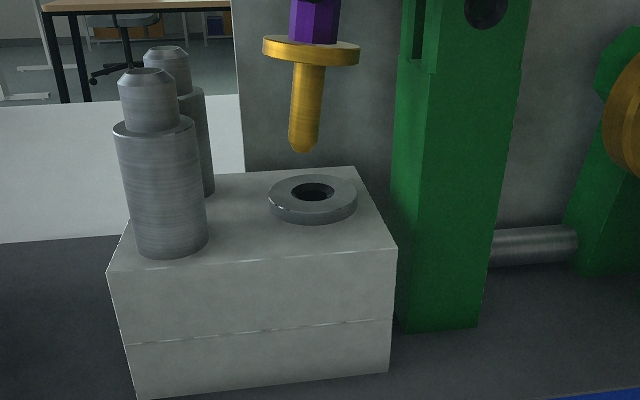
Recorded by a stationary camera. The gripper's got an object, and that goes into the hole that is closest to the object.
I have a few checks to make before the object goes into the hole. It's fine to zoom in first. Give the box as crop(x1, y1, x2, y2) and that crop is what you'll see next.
crop(240, 20, 480, 260)
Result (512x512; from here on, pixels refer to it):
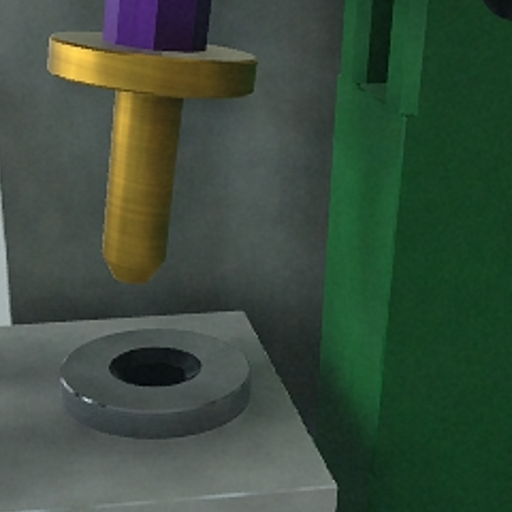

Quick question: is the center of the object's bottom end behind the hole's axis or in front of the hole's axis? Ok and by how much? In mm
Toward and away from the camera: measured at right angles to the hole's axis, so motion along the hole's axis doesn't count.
In front, 4.5 mm

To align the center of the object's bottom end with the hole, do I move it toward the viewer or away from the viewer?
Away

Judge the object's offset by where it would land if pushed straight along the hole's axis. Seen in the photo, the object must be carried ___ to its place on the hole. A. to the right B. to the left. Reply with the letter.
A

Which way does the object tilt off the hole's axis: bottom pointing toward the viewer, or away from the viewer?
Toward

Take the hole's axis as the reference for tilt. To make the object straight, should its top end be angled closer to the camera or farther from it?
It should be angled closer to the camera.

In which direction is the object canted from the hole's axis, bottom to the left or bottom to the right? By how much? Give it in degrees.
Left, 7°
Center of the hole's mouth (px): (155, 366)
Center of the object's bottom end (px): (131, 277)
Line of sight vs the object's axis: 73°
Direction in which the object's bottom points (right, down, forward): [-0.11, 0.91, 0.39]
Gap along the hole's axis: 14.5 mm
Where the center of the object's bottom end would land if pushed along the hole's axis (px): (134, 381)
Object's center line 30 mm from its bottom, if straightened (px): (125, 27)
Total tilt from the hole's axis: 8°
